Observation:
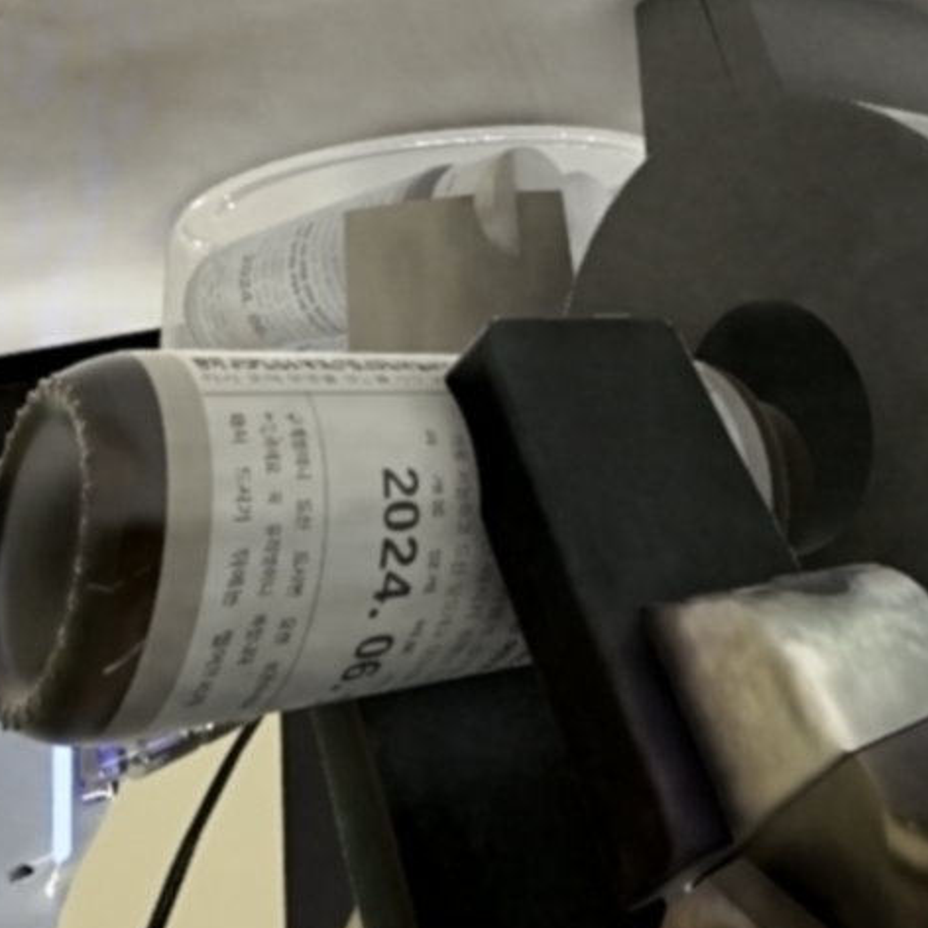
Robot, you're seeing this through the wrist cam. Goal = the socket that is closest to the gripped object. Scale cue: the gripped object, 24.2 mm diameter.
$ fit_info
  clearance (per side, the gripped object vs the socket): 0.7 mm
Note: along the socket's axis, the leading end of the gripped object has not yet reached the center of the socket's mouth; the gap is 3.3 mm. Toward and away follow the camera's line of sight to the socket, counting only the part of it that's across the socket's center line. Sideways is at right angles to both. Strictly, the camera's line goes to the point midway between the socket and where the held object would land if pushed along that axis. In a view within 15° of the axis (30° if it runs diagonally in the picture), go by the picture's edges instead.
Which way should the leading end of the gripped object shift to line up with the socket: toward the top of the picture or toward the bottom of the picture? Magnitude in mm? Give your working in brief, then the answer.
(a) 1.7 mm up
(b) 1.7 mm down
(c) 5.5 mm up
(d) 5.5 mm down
Leading end at x=754, y=483, socket at x=771, y=423
Gap along the axis ≈ 3.3 mm
Pushed straight in, it lands at x=774, y=479
Its miss has a component of 55.8 px toward the bottom of the picture
Scale that way ≈ 10.2 px/mm
Offset = 55.8 / 10.2 = 5.5 mm
Answer: c
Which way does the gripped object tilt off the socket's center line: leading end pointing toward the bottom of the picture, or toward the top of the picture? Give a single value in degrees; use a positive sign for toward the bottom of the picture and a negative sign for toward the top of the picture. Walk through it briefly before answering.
Leading end at x=754, y=483
50 mm back along its center line: x=311, y=520
If it were straight, that would be at x=329, y=563
The difference has a component of 45.4 px toward the top of the picture
At about 14.68 px/mm, that's 45.4 / 14.68 = 3.1 mm
Its rear end leans asin(3.1 / 50) = 4° that way, so its leading end points toward the bottom of the picture
Answer: 4
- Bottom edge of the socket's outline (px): x=793, y=555
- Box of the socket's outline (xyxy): [682, 299, 872, 555]
